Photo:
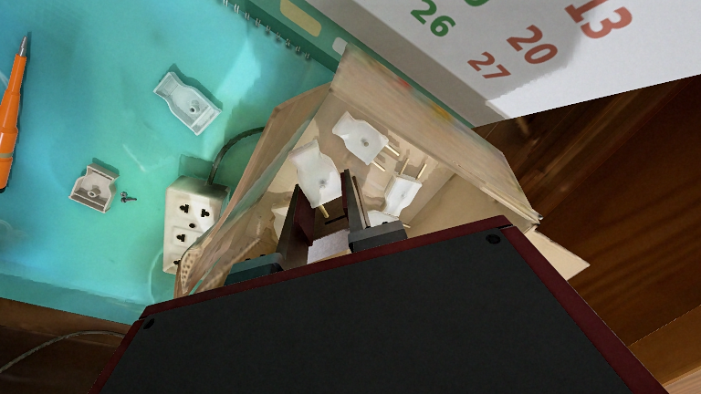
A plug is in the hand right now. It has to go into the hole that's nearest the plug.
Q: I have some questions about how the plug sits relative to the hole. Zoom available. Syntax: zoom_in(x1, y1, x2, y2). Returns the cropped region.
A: zoom_in(270, 120, 410, 260)
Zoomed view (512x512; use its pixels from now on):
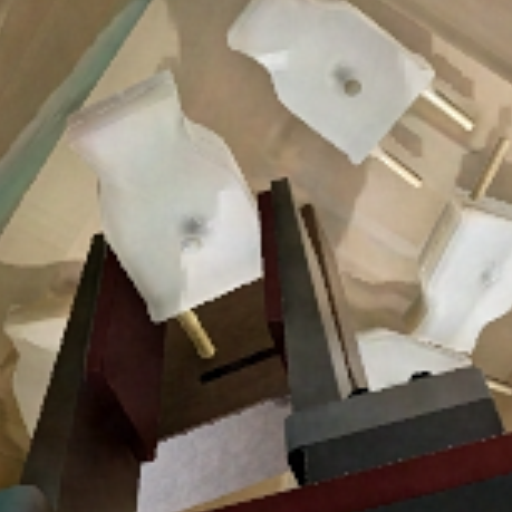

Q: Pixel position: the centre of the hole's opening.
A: (249, 360)

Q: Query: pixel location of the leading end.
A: (249, 335)

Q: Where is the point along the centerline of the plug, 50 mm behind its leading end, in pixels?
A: (143, 151)

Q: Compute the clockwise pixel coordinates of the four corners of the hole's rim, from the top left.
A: (199, 375), (300, 335), (302, 345), (198, 385)

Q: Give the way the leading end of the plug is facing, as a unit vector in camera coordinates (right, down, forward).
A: [0.35, 0.70, 0.62]

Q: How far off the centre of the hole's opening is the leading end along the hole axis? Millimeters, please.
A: 1 mm

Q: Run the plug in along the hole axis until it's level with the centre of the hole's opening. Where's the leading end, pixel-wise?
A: (252, 339)

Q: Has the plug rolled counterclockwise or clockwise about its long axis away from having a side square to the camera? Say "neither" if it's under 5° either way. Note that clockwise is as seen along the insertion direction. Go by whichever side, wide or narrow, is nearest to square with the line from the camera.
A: clockwise

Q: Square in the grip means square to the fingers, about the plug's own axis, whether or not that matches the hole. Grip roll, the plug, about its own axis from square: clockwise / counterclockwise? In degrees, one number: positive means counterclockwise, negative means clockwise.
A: 8

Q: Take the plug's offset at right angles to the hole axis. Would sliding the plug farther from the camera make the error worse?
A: Yes

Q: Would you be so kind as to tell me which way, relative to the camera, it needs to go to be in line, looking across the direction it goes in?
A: Toward the camera

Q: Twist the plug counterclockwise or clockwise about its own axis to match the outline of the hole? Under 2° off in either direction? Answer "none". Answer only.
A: clockwise

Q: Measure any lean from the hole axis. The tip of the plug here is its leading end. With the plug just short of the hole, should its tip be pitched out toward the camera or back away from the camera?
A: Out toward the camera

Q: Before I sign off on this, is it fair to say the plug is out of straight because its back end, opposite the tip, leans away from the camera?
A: No
